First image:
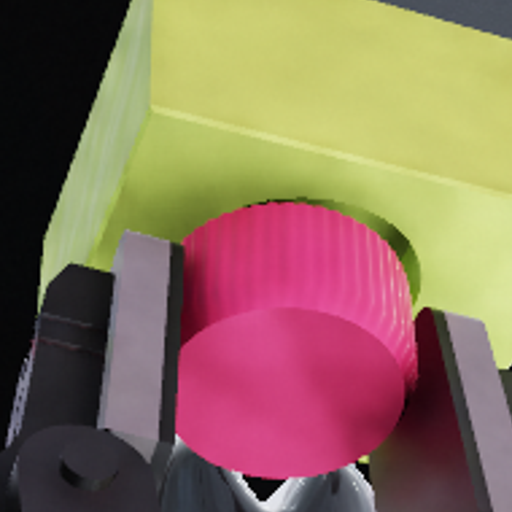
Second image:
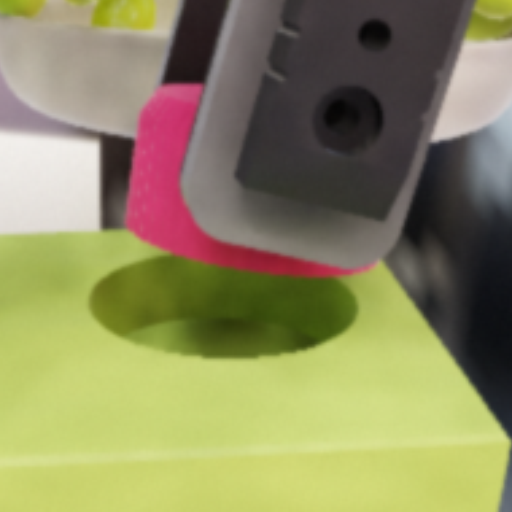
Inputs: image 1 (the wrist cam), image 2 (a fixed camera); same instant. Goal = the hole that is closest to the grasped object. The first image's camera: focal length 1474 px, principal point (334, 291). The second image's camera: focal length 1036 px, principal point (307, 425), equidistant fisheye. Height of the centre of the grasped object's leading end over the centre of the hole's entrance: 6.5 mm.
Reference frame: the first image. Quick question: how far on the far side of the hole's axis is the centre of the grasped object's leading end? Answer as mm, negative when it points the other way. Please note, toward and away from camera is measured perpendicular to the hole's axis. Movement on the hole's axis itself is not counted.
-5

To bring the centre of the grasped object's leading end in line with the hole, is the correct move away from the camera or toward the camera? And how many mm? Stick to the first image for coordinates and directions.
away, 5 mm

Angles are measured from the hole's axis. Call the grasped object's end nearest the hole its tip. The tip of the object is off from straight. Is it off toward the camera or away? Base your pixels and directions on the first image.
away

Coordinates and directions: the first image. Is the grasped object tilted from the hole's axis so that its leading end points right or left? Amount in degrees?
right, 1.5°

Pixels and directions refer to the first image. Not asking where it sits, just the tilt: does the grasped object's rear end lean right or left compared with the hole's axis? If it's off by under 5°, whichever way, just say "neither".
neither
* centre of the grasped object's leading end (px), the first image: (283, 302)
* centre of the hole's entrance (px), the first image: (295, 286)
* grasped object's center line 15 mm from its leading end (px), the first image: (284, 391)
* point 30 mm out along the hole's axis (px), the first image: (306, 489)
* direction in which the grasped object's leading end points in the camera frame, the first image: [-0.03, -0.66, 0.75]
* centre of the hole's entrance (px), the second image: (223, 298)
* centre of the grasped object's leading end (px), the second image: (253, 236)
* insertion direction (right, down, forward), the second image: [-0.06, 0.87, 0.50]
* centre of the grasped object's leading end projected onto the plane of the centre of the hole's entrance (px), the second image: (250, 287)
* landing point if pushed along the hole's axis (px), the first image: (281, 262)

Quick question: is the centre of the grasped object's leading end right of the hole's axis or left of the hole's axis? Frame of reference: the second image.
right

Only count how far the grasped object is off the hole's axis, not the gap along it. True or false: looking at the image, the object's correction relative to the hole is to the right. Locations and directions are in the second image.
False

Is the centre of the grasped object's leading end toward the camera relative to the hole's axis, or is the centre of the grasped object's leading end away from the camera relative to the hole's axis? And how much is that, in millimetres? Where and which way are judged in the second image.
away, 4 mm

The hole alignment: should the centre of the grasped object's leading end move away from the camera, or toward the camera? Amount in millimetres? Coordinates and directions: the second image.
toward, 4 mm
